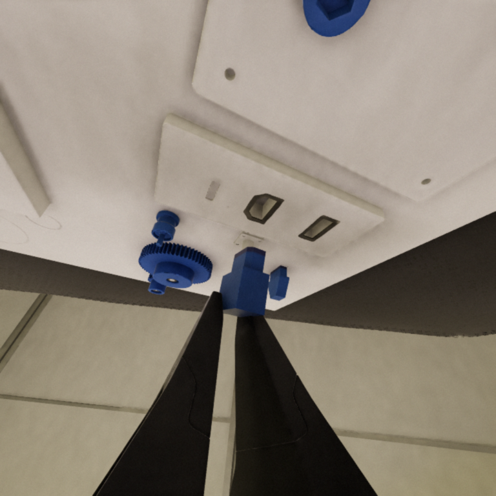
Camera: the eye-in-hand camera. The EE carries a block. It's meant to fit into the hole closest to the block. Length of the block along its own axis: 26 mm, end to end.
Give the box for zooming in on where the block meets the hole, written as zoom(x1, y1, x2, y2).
zoom(150, 130, 340, 320)
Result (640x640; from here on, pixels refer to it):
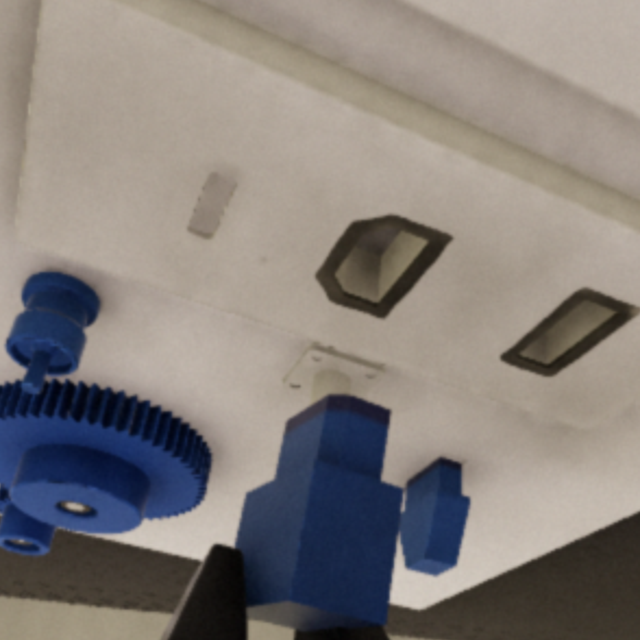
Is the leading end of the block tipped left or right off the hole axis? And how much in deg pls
right, 4 degrees
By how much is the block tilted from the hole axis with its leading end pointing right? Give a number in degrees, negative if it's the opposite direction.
+4
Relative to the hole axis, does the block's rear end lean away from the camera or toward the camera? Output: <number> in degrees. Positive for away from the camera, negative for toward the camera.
+8
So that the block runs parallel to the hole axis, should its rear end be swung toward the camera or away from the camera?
toward
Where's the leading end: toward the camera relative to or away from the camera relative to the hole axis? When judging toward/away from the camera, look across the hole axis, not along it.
toward
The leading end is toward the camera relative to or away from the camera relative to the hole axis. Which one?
toward
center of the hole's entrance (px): (375, 266)
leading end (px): (333, 417)
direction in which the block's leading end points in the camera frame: [0.17, -0.90, 0.40]
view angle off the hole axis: 49 degrees
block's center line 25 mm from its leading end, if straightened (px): (313, 606)
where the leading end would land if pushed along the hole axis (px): (351, 236)
